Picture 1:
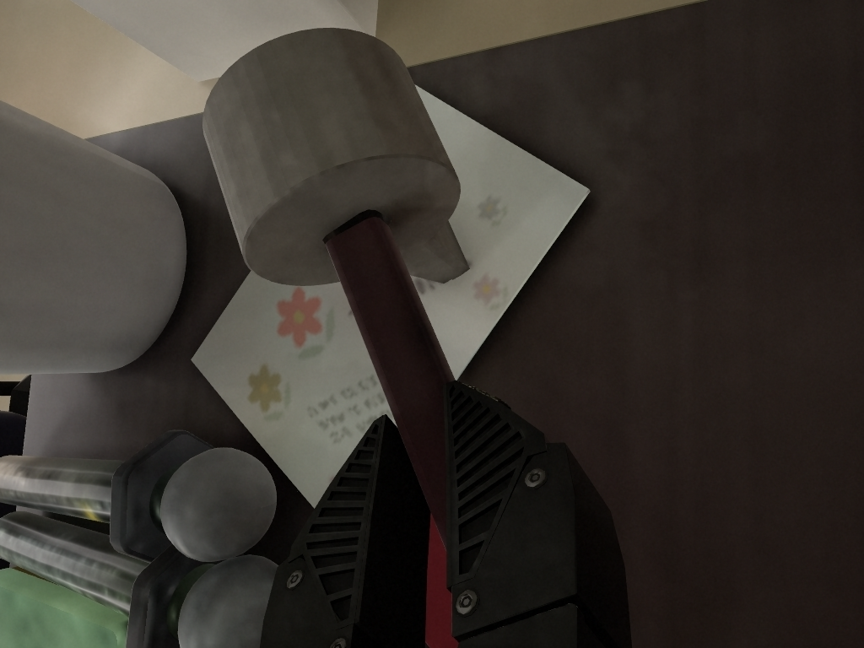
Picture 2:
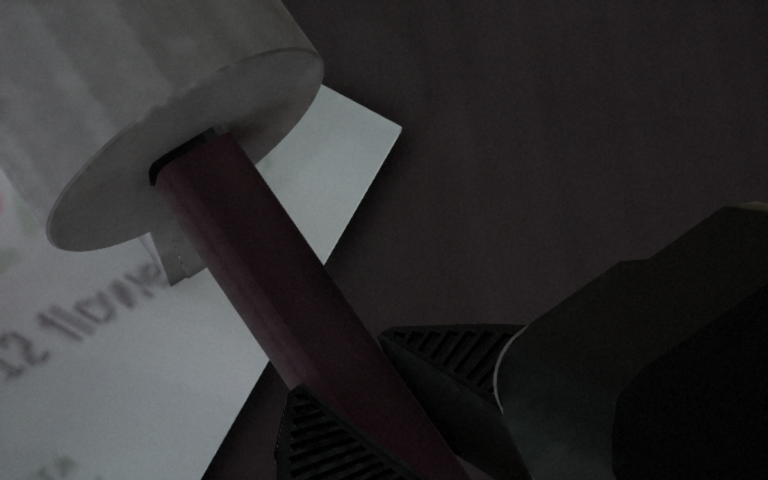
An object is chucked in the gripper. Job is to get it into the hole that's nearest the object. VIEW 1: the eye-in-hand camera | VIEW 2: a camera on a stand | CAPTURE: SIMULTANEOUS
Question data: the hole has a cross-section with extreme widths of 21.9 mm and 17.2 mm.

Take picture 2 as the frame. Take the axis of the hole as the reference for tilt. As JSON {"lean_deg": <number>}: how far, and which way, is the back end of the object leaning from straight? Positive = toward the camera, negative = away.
{"lean_deg": -2}
